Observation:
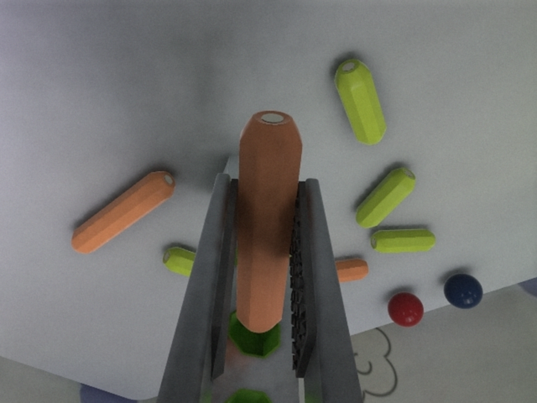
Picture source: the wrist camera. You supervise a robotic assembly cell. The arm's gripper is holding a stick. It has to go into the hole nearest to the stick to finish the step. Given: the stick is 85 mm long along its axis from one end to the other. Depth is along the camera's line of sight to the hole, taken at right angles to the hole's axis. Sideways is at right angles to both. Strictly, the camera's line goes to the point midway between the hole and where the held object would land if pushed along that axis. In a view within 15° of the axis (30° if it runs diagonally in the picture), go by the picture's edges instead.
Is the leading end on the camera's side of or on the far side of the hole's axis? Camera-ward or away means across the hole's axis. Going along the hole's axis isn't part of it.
far side
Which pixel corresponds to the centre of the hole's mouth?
(254, 329)
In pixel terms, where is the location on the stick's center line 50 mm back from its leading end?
(265, 220)
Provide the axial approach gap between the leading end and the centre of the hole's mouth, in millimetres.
4 mm
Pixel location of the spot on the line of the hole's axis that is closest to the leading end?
(258, 324)
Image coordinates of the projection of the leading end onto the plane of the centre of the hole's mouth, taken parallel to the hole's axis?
(254, 326)
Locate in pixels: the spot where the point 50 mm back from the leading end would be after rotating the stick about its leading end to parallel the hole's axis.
(314, 244)
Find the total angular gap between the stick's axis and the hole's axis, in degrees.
20°
